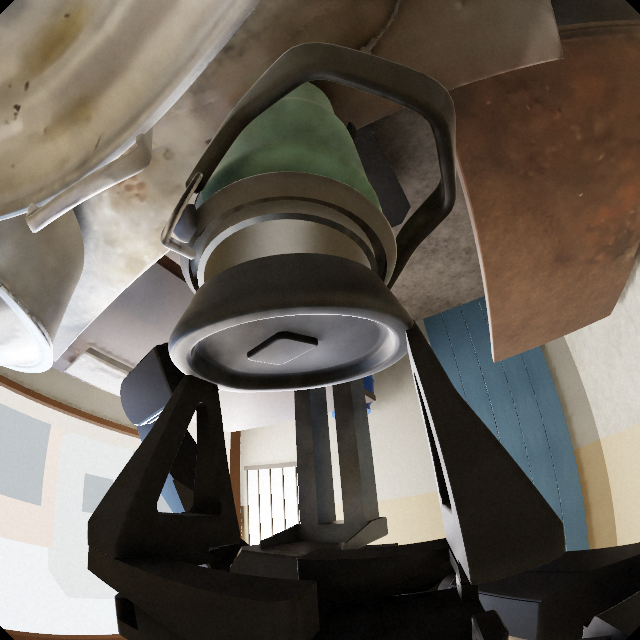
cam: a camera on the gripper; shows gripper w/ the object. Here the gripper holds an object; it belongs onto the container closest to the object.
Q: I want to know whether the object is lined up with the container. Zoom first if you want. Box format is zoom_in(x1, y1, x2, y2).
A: zoom_in(110, 140, 410, 440)
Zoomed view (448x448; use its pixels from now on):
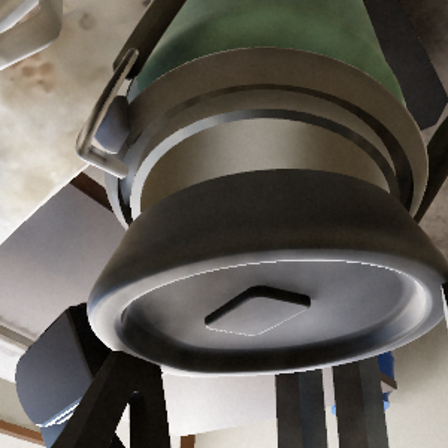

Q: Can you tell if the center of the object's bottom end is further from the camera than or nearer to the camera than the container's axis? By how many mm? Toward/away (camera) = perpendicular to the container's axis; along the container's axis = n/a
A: Further, 7 mm

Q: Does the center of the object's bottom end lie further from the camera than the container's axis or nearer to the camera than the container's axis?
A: Further

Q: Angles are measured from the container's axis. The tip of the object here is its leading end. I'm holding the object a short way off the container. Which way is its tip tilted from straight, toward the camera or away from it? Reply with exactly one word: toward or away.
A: toward

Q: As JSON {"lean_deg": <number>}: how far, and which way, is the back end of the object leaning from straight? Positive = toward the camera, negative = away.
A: {"lean_deg": -7}

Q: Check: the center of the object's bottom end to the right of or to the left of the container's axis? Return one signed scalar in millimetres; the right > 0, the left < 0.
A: 0
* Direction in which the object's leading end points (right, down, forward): [-0.11, -0.89, 0.43]
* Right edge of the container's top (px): (398,220)
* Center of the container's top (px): (265,220)

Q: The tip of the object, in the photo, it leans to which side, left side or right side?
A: left

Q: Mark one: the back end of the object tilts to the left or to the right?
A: right
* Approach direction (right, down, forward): [-0.07, -0.83, 0.55]
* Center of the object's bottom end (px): (264,262)
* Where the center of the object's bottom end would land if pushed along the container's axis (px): (264,237)
